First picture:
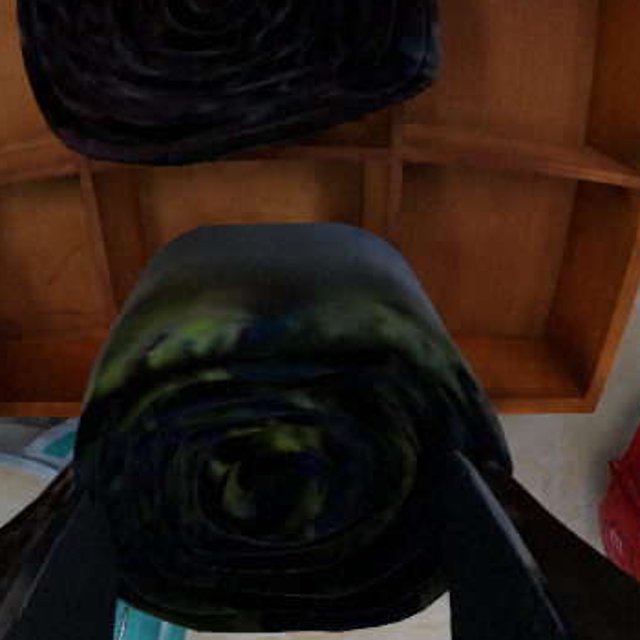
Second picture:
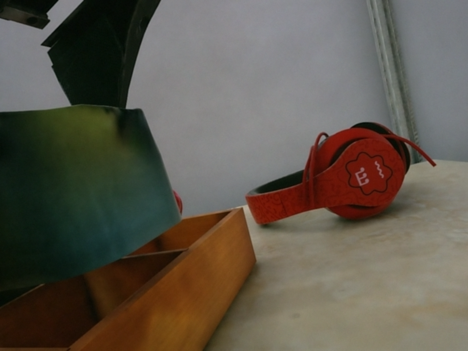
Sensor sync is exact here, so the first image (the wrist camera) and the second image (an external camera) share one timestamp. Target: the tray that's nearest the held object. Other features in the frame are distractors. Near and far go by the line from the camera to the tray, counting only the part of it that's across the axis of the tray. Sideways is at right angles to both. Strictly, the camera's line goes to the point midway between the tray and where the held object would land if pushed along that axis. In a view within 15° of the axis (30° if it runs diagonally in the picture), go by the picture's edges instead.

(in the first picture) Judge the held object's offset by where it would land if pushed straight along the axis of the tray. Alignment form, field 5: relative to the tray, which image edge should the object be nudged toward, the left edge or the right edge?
Left edge

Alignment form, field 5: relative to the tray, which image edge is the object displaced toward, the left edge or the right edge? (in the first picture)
Right edge

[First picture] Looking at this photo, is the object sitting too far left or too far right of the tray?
It's sitting too far right.

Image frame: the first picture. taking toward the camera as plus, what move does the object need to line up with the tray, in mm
+10.7 mm

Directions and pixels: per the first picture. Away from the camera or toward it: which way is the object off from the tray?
away

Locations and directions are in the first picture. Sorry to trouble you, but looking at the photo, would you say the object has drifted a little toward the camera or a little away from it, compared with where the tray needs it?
away

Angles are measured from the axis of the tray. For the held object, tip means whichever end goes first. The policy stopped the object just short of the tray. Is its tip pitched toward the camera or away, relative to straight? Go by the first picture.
Its tip is pitched away from the camera.
